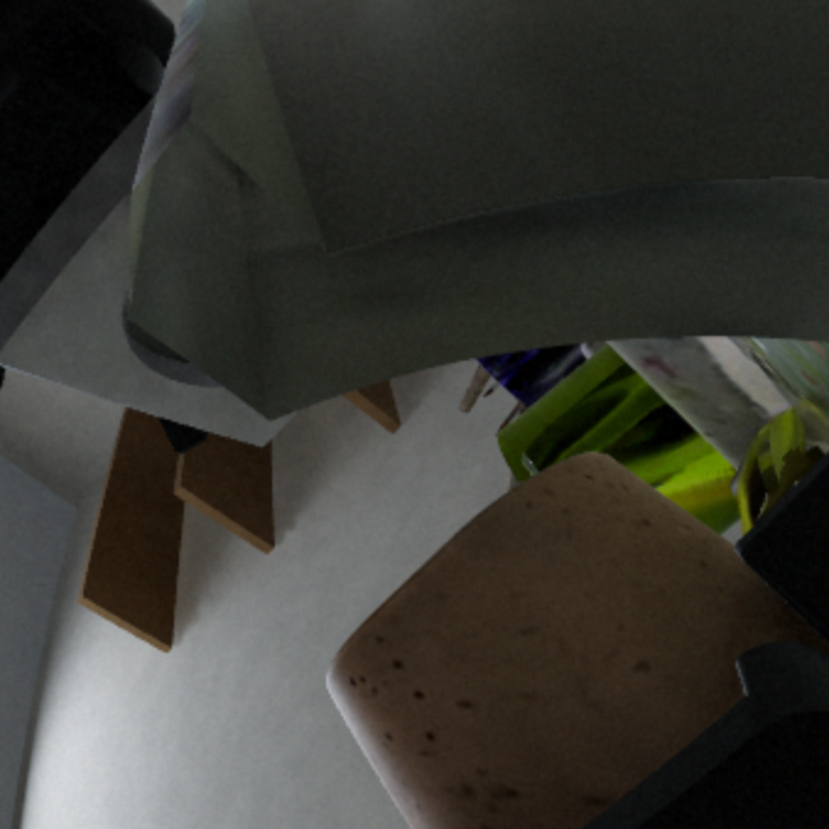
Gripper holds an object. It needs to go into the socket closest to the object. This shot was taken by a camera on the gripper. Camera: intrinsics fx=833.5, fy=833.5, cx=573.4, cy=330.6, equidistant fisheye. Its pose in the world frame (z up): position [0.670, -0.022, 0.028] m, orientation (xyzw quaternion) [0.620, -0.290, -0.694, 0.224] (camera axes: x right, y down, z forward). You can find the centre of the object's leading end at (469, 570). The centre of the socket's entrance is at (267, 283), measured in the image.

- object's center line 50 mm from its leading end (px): (632, 745)
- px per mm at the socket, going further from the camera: 2.3
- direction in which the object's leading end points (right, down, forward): [-0.68, -0.67, 0.31]
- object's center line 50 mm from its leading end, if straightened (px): (614, 761)
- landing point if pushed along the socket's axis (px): (258, 248)
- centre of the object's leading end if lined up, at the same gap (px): (469, 592)
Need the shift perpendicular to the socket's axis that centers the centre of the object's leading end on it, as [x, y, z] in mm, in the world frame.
[-11.8, -3.8, 8.0]
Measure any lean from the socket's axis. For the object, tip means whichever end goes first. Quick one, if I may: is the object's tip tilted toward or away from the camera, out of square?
Toward
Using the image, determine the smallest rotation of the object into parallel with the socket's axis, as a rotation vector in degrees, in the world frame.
[-3, -1, 7]
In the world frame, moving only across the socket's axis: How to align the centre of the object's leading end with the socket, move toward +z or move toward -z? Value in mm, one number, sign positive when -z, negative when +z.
-8.0
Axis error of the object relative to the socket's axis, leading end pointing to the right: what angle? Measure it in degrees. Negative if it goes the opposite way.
-6
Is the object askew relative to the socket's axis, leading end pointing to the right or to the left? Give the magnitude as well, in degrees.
left, 6°
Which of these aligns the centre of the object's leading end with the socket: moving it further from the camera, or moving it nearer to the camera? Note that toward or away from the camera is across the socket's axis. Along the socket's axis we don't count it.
further
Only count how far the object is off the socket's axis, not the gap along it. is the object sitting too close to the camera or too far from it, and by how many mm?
too close to the camera, 14.5 mm
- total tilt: 8°
